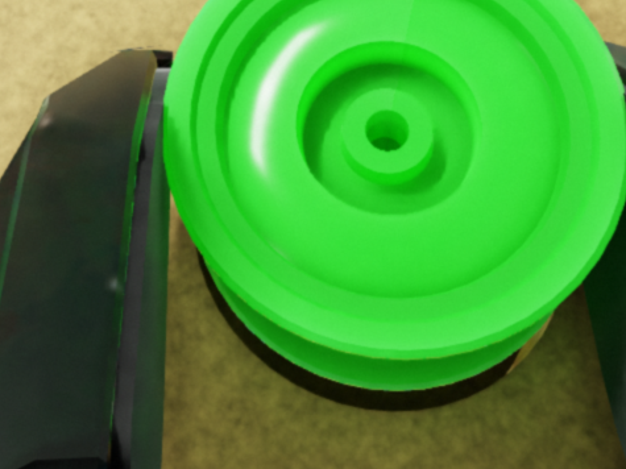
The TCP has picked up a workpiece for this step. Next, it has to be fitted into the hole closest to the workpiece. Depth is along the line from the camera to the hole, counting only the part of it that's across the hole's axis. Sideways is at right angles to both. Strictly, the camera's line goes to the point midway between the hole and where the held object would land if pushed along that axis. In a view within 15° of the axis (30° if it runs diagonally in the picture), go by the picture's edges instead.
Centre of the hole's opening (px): (376, 219)
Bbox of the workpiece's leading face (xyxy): [193, 16, 583, 389]
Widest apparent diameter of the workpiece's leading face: 394 px
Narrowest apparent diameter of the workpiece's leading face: 370 px
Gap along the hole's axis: 7.5 mm
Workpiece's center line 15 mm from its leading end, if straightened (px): (405, 125)
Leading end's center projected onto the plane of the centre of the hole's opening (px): (371, 219)
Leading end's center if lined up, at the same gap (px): (386, 192)
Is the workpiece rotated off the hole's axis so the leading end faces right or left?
Right
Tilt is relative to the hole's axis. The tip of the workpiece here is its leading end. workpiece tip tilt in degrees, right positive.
4
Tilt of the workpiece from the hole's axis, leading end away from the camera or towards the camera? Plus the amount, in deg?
7° away
